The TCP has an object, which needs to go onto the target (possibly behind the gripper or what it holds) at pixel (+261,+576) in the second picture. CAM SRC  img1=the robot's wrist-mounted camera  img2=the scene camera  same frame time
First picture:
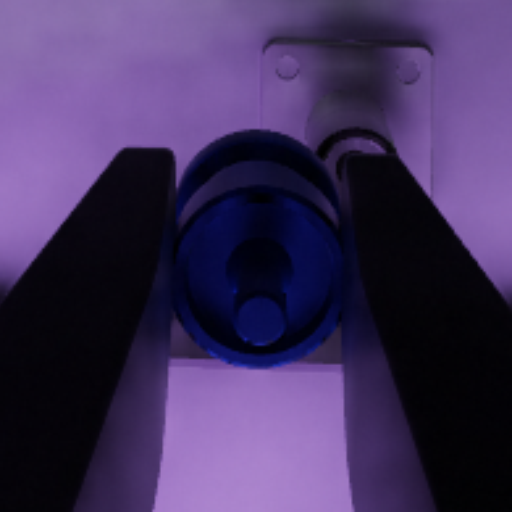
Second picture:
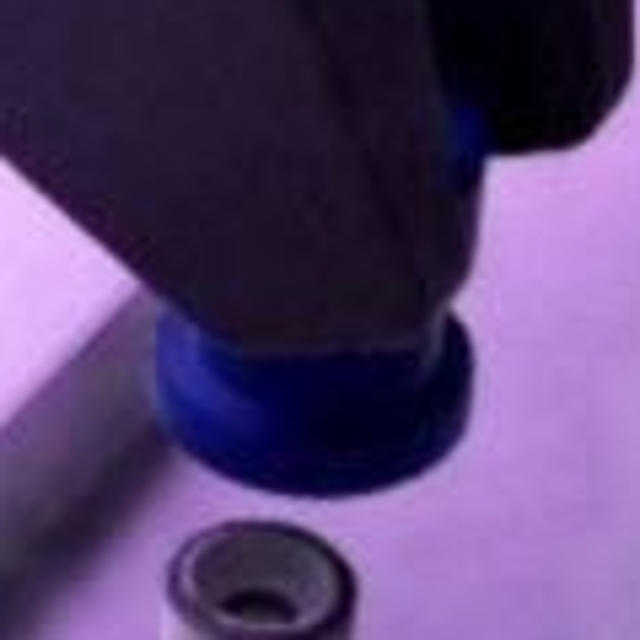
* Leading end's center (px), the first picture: (256, 211)
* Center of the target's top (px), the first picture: (356, 177)
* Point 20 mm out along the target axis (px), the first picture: (375, 262)
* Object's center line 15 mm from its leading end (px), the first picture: (259, 278)
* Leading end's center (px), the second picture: (308, 403)
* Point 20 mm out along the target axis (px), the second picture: (291, 198)
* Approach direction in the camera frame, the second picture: [0.03, 0.82, 0.57]
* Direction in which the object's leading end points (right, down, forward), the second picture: [0.04, 0.80, 0.59]
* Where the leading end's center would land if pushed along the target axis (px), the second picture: (304, 452)
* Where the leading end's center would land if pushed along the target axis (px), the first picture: (257, 200)
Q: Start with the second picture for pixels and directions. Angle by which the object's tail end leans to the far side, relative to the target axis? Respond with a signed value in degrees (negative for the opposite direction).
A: -2
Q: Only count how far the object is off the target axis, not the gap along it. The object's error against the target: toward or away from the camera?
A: Away
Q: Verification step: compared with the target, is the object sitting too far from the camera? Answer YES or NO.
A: YES
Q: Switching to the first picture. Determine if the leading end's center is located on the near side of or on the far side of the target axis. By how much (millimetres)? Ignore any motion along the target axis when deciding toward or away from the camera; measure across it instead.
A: 1 mm to the far side
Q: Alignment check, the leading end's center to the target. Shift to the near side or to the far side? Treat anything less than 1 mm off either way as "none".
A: Near side
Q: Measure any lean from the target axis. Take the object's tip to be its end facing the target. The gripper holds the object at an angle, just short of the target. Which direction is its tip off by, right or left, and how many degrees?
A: Left, 2 degrees
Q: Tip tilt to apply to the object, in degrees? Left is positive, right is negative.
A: -2°
